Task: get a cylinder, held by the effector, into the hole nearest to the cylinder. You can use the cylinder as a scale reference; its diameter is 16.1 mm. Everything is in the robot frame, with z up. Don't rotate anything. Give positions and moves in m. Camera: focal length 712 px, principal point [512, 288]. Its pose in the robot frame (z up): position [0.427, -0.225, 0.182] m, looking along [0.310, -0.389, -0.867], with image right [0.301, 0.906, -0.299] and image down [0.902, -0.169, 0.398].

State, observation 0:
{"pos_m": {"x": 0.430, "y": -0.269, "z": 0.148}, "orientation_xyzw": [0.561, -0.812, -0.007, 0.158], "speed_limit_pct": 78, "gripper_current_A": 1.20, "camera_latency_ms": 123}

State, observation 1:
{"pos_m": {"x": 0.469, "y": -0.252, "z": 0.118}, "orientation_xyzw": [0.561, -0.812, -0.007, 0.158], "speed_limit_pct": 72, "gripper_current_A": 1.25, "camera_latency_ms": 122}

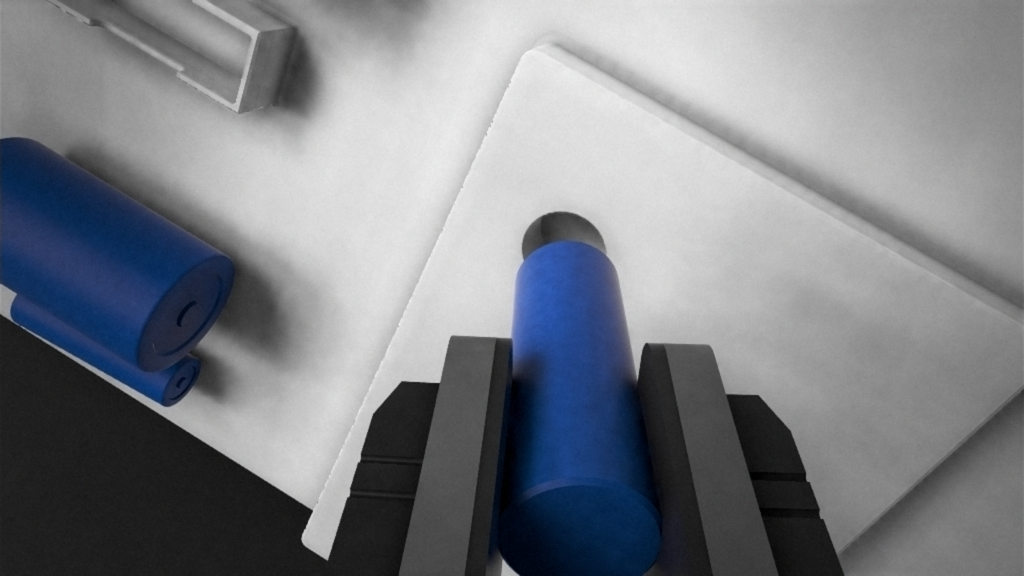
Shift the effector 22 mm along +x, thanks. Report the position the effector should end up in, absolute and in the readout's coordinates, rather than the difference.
{"x": 0.491, "y": -0.252, "z": 0.118}
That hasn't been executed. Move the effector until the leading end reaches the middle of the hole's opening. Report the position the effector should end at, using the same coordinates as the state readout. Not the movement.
{"x": 0.473, "y": -0.261, "z": 0.090}
